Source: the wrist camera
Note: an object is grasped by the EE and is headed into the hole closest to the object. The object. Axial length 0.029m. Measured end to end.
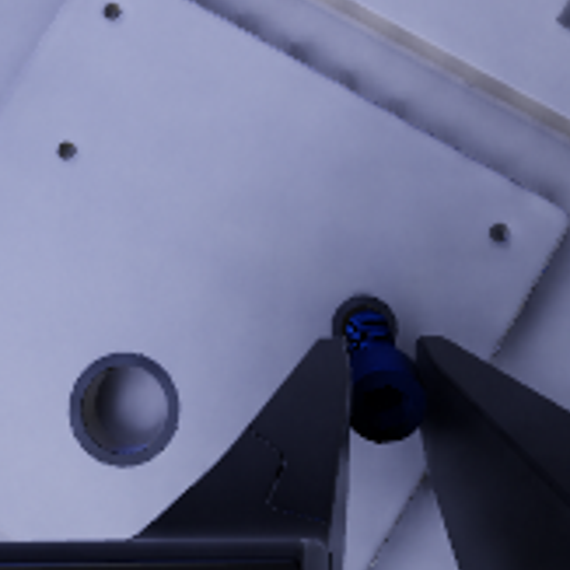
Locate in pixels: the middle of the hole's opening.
(364, 328)
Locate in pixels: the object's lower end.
(367, 328)
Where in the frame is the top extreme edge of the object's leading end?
(367, 308)
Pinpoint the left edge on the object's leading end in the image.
(345, 329)
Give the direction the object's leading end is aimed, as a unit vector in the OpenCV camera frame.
[0.01, -0.29, 0.96]
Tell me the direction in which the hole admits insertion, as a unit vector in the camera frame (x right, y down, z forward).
[0.07, 0.08, 0.99]
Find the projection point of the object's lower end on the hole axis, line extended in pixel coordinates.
(364, 328)
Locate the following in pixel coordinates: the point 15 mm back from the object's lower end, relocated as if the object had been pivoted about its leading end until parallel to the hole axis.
(371, 332)
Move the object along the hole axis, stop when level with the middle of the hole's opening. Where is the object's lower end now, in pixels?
(366, 328)
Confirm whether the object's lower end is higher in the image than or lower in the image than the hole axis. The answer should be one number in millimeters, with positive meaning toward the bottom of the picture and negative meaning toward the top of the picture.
0.0
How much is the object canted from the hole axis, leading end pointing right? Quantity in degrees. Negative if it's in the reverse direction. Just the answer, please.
-3
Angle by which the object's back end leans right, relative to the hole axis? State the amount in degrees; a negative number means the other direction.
+3
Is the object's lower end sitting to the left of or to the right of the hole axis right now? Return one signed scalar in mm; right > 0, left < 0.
+0.5
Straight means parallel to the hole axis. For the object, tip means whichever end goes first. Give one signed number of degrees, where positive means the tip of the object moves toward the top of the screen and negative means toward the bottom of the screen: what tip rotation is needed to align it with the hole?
-22
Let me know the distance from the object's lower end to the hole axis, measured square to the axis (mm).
0.5
